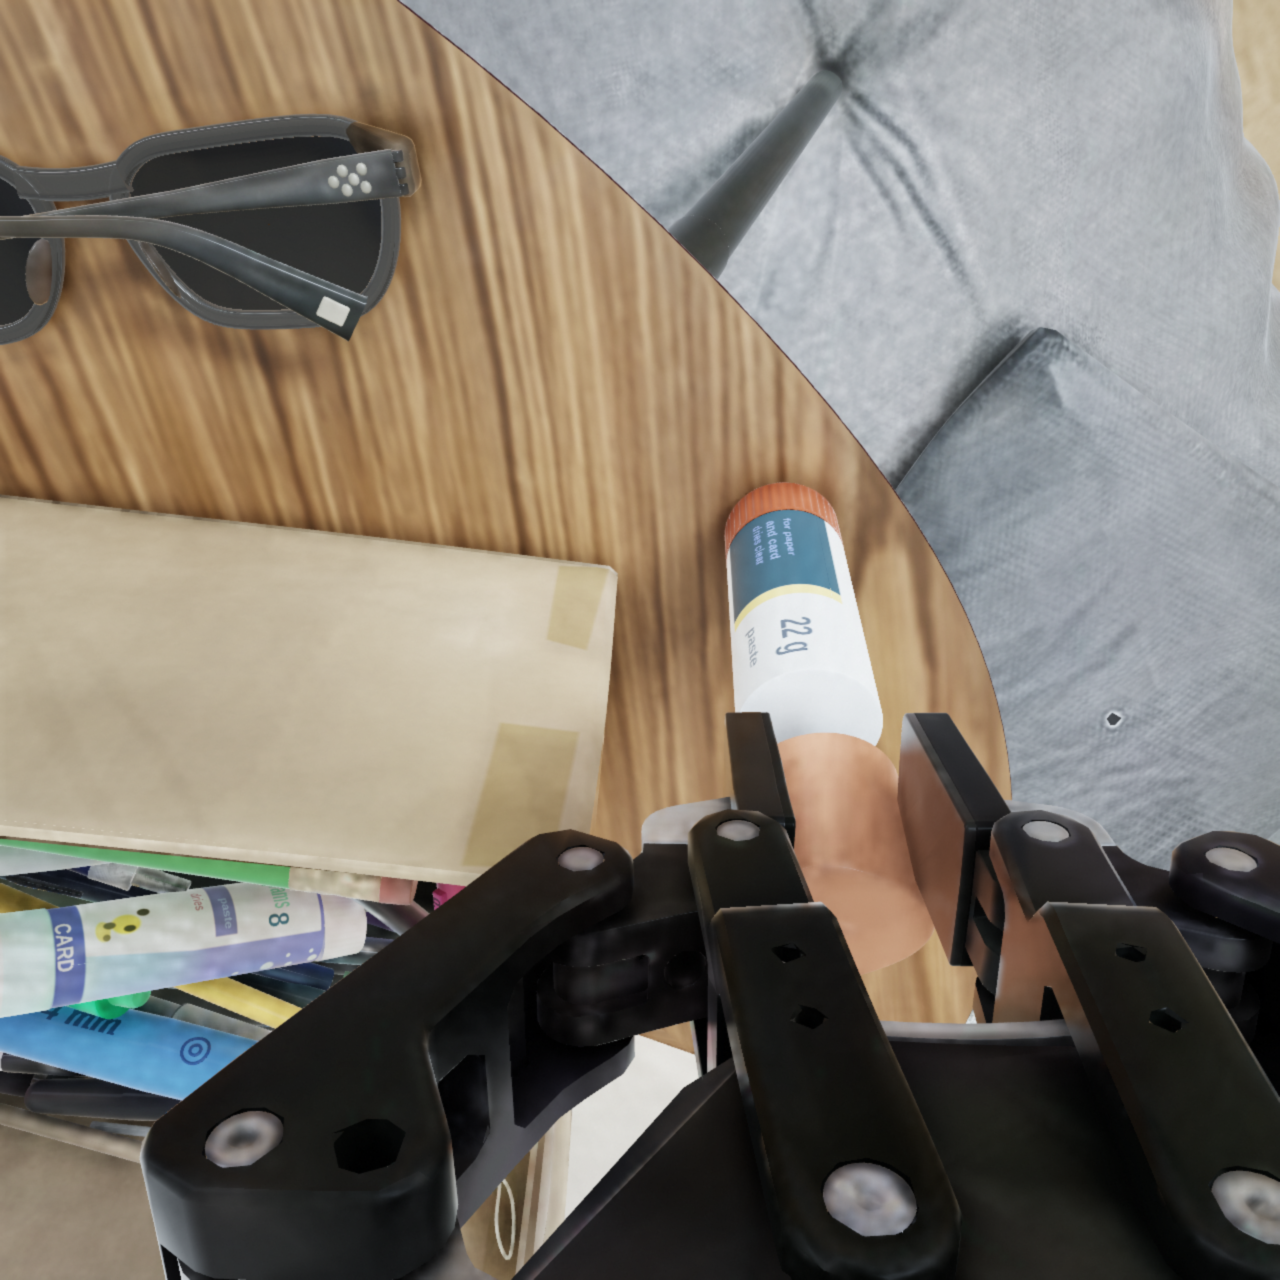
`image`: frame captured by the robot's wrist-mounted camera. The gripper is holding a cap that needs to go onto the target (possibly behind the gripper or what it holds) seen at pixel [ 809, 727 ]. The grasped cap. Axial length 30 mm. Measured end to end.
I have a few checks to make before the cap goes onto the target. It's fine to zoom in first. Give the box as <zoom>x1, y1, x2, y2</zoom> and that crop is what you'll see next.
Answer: <zoom>530, 580, 960, 1010</zoom>
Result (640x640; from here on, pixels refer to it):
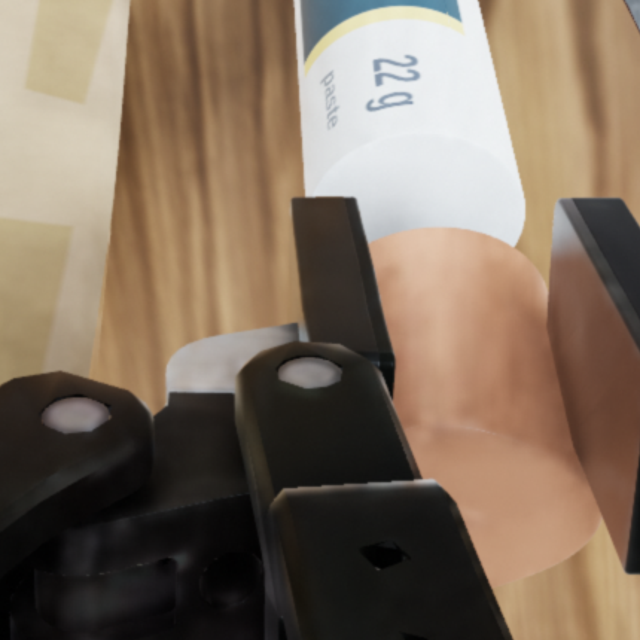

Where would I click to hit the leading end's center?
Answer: (429, 316)

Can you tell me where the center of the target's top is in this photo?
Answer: (415, 219)

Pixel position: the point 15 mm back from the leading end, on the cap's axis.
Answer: (445, 411)

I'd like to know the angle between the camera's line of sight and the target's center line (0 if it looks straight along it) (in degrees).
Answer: 40

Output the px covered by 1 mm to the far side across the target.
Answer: 6.2

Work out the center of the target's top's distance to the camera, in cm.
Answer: 20.0 cm

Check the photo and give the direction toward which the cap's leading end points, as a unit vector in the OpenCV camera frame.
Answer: [0.02, -0.57, 0.82]

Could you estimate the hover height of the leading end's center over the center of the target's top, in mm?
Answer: 15.3

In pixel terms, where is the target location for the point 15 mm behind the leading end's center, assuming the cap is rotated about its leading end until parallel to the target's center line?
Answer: (442, 411)

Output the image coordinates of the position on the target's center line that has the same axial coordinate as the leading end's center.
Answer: (427, 304)

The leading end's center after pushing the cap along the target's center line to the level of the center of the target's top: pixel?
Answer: (417, 231)

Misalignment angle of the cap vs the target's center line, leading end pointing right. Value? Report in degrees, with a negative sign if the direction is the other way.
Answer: -1

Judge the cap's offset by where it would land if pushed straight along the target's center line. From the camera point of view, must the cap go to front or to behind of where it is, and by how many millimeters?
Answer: To front, 1.9 mm

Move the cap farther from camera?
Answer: No

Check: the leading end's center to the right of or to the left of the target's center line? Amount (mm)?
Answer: 0.0 mm
